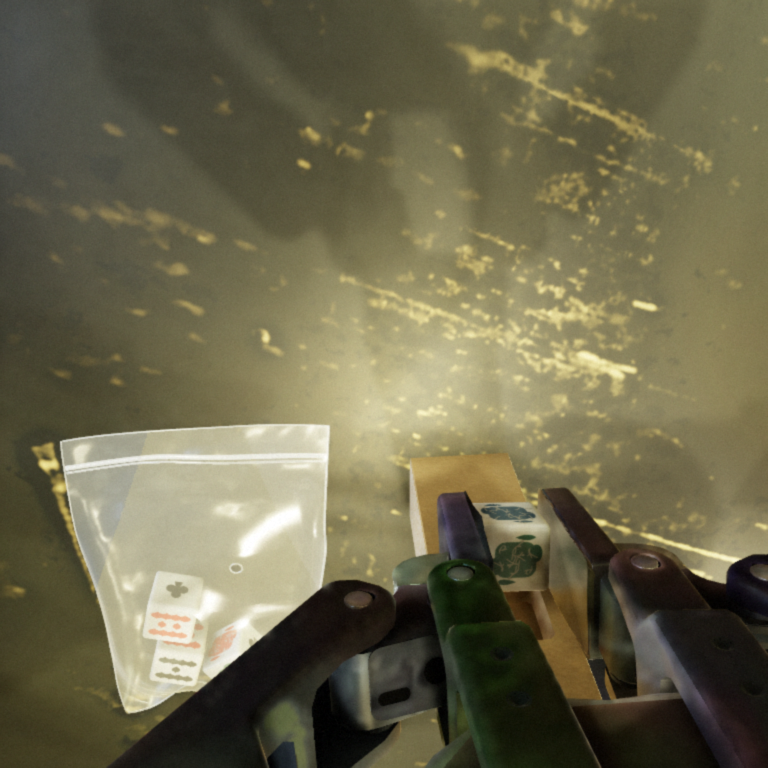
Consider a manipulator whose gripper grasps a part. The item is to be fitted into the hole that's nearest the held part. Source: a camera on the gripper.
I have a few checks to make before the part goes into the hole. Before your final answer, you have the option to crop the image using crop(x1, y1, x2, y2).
crop(440, 470, 630, 660)
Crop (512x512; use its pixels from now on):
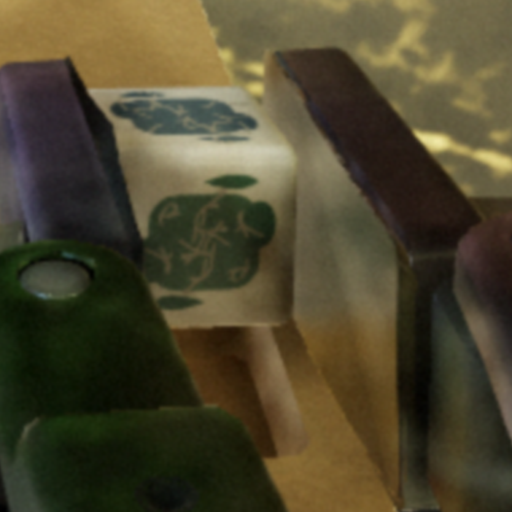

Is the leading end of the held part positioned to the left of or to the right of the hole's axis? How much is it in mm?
Right, 0.2 mm

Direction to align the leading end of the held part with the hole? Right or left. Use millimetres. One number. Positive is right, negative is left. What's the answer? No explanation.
-0.2

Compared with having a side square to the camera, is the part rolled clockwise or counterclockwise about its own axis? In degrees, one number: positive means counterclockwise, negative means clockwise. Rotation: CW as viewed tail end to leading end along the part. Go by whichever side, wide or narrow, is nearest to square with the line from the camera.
+14

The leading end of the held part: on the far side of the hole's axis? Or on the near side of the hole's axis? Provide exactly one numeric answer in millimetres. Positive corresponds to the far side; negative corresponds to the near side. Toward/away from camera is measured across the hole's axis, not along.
+2.0

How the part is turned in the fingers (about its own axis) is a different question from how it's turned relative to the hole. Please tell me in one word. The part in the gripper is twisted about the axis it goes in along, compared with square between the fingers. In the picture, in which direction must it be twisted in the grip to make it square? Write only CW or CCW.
CW

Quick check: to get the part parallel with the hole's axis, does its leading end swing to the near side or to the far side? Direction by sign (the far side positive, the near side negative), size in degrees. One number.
+19

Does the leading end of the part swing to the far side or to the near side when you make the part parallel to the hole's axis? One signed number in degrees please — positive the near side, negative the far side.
-19

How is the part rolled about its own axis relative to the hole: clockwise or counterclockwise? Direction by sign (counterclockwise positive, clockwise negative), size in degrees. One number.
0

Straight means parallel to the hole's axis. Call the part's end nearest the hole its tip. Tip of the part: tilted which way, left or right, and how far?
3° to the right

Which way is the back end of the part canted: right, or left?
It's canted left.
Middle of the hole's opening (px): (169, 370)
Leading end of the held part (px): (179, 289)
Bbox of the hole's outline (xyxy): [37, 280, 315, 471]
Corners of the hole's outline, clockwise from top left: (37, 294), (254, 280), (315, 454), (74, 471)
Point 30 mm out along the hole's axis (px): (193, 104)
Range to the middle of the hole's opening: 17.9 cm
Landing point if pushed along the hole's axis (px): (173, 353)
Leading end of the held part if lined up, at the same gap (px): (175, 305)
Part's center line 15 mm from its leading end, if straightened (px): (191, 156)
